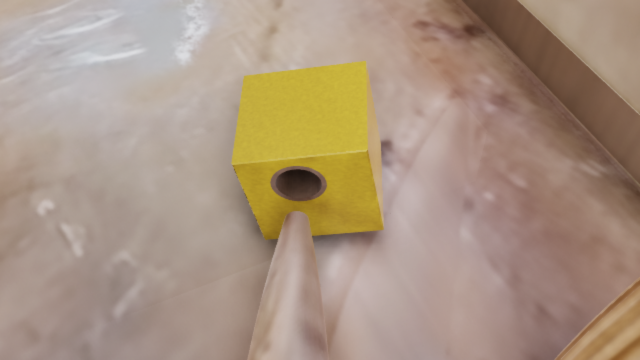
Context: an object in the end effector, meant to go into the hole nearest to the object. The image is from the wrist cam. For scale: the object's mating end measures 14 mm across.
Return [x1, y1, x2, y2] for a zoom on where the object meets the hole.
[140, 120, 380, 360]
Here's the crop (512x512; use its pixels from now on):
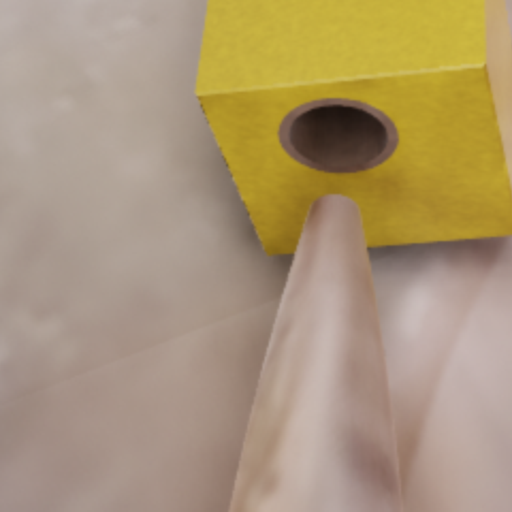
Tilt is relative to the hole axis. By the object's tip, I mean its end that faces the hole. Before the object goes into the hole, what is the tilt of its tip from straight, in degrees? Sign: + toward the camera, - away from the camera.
-9°
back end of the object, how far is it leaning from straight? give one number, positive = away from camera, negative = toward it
-9°
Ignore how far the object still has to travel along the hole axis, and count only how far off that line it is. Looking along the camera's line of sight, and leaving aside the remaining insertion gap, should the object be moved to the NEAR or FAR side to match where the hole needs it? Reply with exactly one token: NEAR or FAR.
NEAR
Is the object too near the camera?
No
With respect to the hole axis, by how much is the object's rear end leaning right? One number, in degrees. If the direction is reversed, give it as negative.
0
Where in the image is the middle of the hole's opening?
(338, 136)
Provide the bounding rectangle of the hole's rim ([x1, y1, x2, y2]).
[289, 105, 387, 166]
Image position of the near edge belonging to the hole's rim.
(340, 105)
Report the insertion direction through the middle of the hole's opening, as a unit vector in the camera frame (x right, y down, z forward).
[0.03, -0.78, 0.63]
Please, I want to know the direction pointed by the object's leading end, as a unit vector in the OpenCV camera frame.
[0.02, -0.68, 0.74]
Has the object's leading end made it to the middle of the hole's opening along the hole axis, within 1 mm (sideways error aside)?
no
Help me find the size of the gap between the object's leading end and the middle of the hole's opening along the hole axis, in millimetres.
6.4 mm
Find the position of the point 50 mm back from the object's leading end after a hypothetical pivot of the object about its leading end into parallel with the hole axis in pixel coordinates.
(317, 487)
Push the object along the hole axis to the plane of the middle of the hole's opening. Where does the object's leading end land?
(337, 173)
